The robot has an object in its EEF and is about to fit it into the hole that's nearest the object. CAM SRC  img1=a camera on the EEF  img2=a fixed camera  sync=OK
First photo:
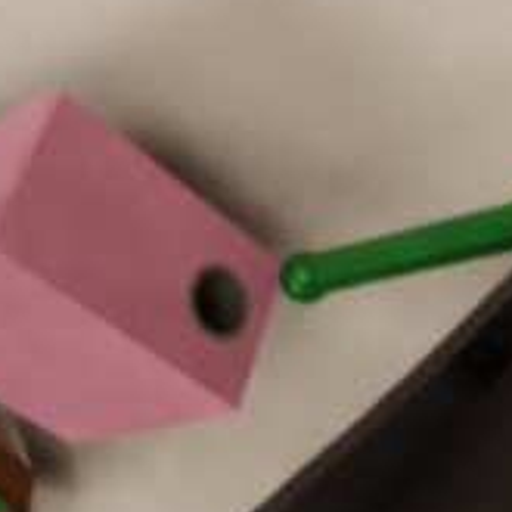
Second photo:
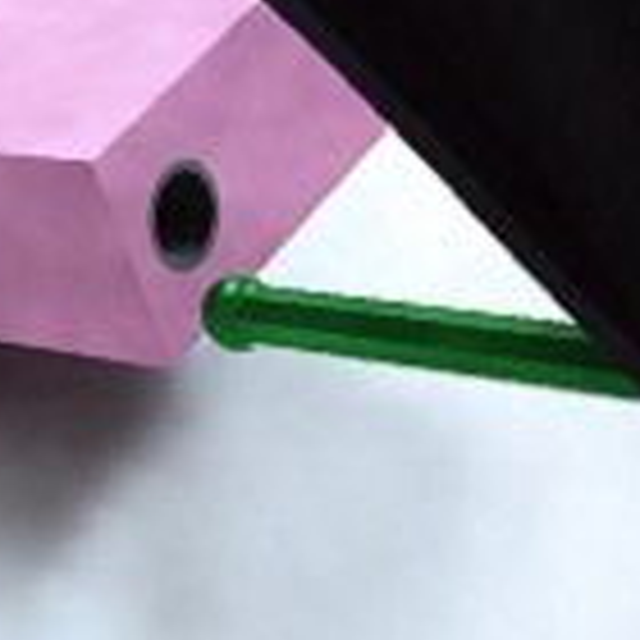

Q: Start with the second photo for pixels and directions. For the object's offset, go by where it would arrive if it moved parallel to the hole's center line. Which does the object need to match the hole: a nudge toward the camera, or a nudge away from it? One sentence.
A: It needs a nudge away from the camera.
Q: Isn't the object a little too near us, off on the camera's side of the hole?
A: Yes
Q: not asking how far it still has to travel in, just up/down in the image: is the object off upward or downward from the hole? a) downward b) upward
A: a
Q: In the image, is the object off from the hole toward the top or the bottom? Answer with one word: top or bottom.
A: bottom
